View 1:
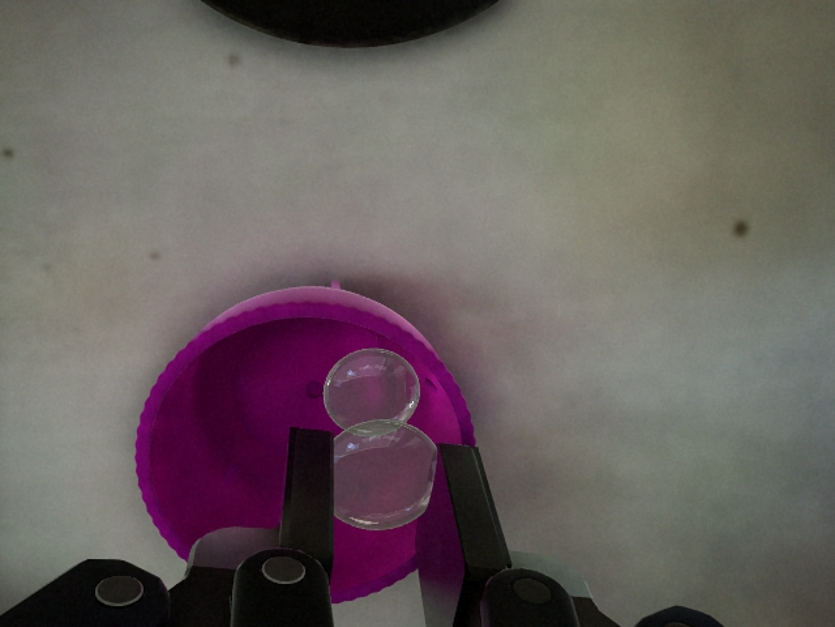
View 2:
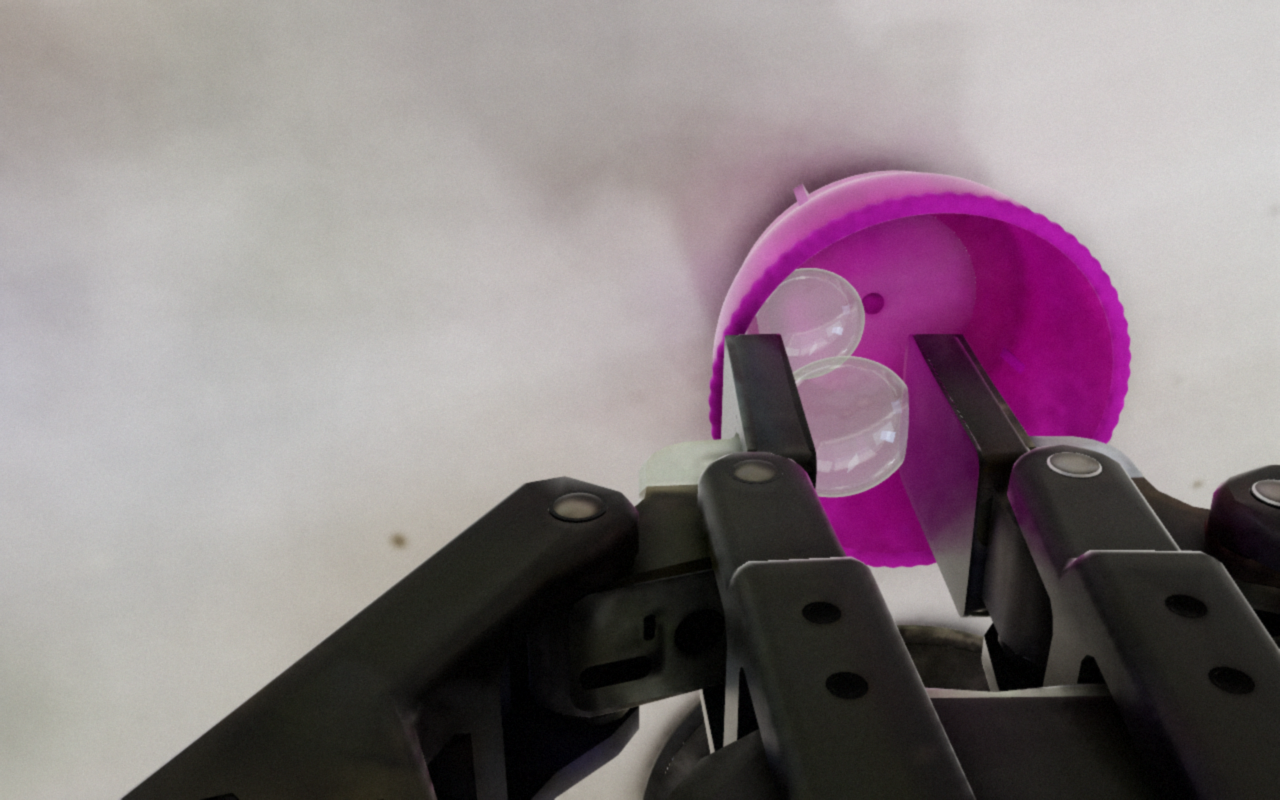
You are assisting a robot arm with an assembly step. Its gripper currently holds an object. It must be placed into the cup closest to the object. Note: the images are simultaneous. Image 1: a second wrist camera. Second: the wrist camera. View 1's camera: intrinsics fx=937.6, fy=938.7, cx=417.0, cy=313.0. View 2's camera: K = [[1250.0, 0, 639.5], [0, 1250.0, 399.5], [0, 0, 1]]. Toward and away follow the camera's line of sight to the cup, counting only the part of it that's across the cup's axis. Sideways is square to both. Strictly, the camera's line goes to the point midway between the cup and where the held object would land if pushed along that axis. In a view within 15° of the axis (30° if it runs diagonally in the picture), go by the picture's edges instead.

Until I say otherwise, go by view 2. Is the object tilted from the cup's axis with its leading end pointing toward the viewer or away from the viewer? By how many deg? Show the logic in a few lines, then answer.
If it were straight, the object would be seen about 32° from end-on
It's seen about 28° from end-on
Its back end leans 32 - 28 = 4° toward the viewer, so its leading end points away from the viewer
Final answer: 4° away
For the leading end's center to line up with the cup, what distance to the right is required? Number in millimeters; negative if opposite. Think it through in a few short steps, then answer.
Leading end at [835, 419], cup at [920, 398]
Gap along the axis ≈ 1.8 mm
Pushed straight in, it lands at [833, 413]
Its miss has a component of 86.5 px to the left
Scale that way ≈ 7.2 px/mm
Offset = 86.5 / 7.2 = 12.0 mm
Final answer: 12.0
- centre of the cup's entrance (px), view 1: [307, 465]
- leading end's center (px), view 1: [379, 467]
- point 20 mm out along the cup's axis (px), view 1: [302, 526]
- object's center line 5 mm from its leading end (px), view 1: [380, 483]
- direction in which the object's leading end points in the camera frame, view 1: [-0.09, -0.38, 0.92]
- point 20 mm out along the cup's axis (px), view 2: [958, 473]
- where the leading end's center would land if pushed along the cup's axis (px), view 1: [379, 462]
